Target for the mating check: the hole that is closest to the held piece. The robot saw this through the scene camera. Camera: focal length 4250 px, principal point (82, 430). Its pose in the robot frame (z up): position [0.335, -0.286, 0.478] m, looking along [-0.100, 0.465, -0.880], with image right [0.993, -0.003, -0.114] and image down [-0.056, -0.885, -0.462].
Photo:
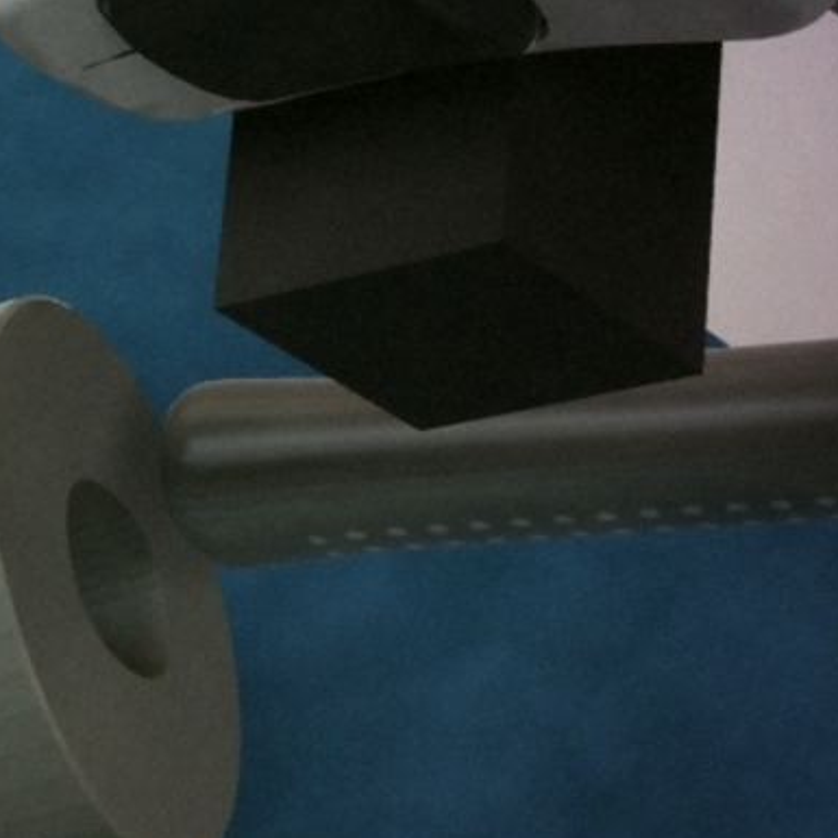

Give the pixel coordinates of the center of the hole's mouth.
(119, 579)
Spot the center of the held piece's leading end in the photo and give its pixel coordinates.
(199, 478)
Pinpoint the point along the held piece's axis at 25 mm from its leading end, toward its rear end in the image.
(415, 461)
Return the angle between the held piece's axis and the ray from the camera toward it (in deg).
65°
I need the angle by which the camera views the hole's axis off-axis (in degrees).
70°
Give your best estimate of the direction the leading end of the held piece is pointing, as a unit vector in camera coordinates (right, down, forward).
[-0.89, 0.07, 0.45]
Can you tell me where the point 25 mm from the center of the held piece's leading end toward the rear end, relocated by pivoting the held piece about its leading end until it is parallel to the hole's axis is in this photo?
(414, 414)
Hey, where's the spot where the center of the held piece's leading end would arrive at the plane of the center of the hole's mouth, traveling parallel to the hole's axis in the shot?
(105, 506)
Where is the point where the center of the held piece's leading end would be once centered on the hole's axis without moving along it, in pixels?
(213, 552)
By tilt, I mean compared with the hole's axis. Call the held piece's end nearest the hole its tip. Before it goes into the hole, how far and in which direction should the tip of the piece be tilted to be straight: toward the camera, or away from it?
6° toward the camera
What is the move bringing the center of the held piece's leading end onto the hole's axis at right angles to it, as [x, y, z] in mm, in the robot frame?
[1.2, -8.1, -1.6]
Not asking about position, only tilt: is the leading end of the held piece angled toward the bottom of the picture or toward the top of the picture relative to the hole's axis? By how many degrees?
up, 11°
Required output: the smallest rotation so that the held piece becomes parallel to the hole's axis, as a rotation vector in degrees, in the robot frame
[-4, 0, 12]
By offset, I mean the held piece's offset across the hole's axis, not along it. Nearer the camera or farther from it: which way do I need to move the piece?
Nearer the camera.
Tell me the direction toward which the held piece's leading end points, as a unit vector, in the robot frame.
[-0.93, 0.14, -0.32]
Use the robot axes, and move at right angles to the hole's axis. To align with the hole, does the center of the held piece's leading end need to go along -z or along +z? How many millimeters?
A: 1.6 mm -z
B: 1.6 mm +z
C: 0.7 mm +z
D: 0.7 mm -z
A
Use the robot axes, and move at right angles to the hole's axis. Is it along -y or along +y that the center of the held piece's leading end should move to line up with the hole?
-y
